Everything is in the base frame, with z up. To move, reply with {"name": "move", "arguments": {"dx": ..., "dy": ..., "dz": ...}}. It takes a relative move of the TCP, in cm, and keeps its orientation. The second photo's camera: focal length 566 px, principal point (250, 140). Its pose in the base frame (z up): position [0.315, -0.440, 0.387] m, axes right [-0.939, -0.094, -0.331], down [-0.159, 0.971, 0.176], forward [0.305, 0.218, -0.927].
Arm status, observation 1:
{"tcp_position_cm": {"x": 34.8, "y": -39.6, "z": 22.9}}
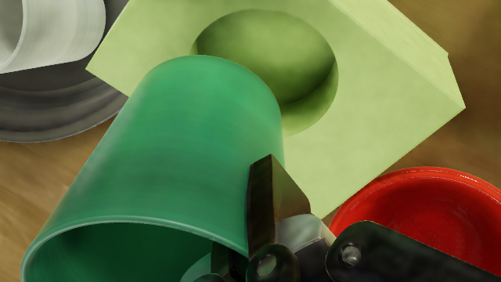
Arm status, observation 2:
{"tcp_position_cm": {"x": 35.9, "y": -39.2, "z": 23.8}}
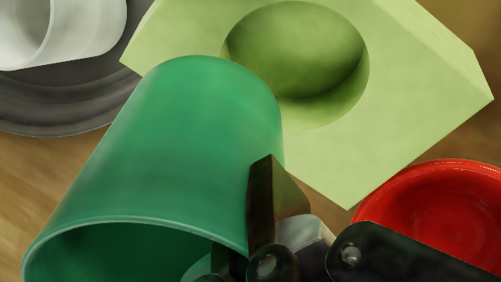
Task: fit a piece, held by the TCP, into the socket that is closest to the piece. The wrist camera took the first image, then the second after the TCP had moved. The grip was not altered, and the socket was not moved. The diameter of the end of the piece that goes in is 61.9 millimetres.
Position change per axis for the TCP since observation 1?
{"x": 1.1, "y": 0.4, "z": 0.9}
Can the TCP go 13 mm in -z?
{"name": "move", "arguments": {"dx": 0.0, "dy": 0.0, "dz": -1.3}}
